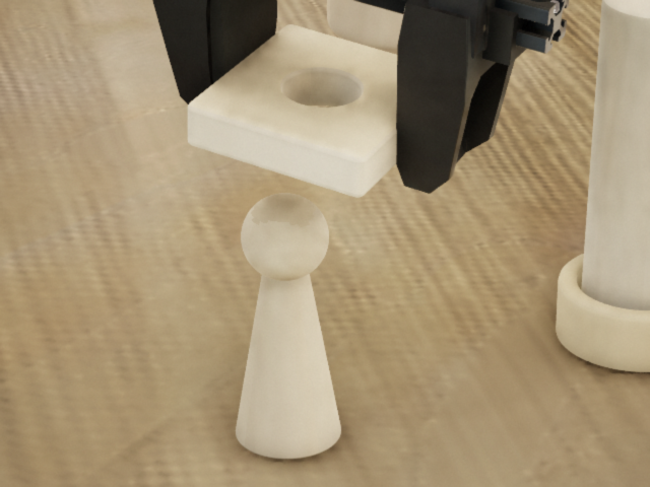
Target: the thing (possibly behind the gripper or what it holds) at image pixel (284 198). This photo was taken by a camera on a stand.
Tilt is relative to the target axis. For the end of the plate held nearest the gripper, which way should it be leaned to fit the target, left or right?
left
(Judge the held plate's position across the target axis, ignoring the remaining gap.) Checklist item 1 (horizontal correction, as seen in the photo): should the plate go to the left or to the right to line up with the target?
Left
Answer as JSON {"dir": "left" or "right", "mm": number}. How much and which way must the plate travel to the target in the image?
{"dir": "left", "mm": 8.5}
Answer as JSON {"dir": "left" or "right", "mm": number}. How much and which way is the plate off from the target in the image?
{"dir": "right", "mm": 8.5}
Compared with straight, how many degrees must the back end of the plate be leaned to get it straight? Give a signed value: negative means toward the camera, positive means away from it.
+7°
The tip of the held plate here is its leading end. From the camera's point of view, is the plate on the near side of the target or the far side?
The near side.
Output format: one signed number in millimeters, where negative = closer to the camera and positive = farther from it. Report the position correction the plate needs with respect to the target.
4.1
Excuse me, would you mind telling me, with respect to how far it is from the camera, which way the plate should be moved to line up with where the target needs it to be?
Farther from the camera
